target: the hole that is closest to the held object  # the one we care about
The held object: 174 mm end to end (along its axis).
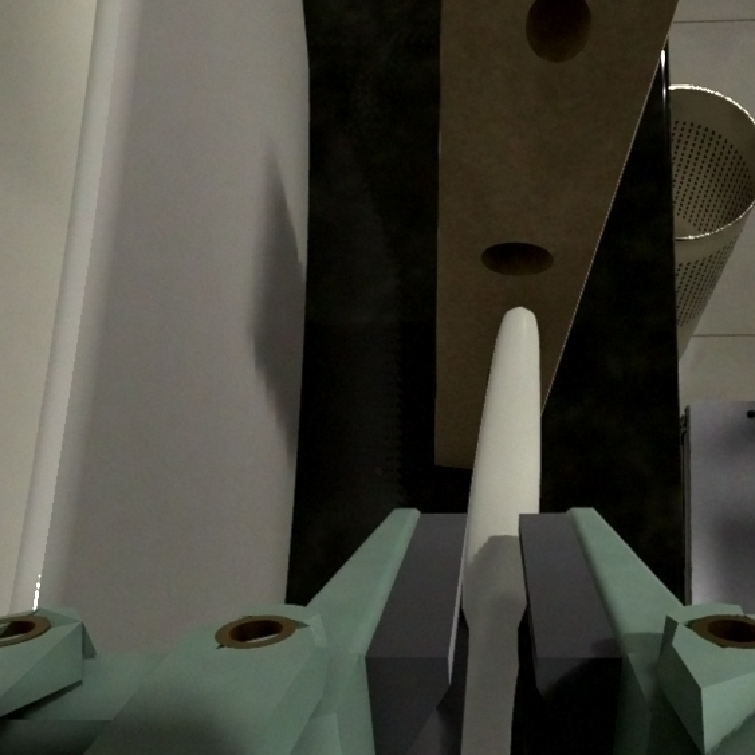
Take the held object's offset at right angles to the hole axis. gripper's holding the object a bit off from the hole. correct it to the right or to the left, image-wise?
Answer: to the left
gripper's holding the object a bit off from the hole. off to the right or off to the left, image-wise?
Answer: to the right
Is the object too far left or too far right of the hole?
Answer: right
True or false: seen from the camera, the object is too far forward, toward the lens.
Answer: True
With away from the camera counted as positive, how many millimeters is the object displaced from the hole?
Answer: -1.6 mm
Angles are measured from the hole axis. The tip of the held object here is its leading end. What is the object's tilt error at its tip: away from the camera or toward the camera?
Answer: The tip is off by 4° away from the camera.
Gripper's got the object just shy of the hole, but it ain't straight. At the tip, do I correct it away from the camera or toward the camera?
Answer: Toward
